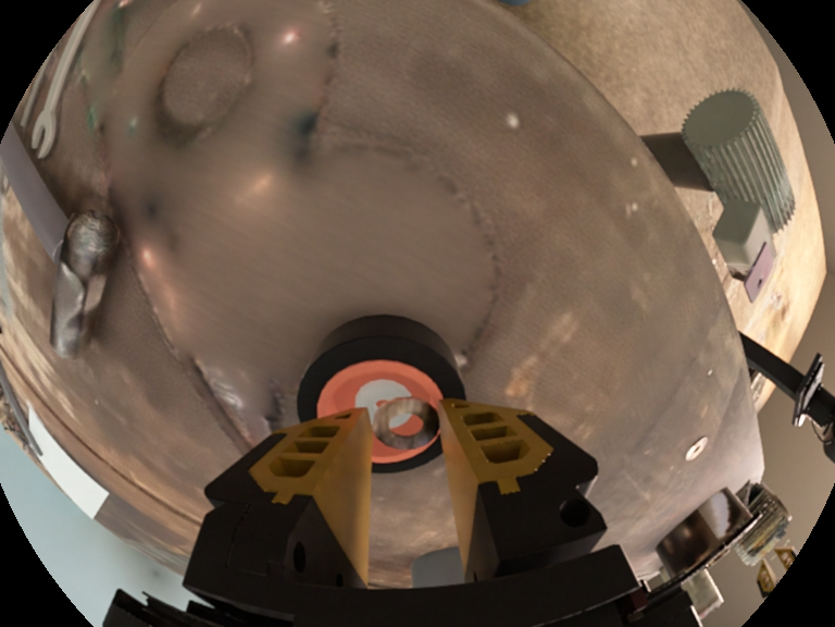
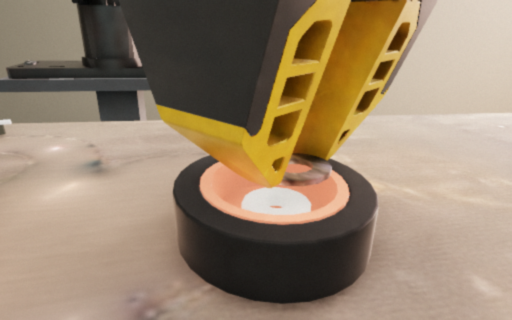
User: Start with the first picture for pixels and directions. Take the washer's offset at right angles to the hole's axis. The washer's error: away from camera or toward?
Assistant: Away from the camera.
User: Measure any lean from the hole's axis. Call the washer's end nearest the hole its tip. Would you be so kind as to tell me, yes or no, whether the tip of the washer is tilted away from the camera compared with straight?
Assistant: Yes
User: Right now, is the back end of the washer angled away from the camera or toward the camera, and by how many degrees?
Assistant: Toward the camera, 2.4 degrees
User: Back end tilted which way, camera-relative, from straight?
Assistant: Toward the camera.
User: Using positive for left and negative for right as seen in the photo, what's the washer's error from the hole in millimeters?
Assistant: -9.6 mm
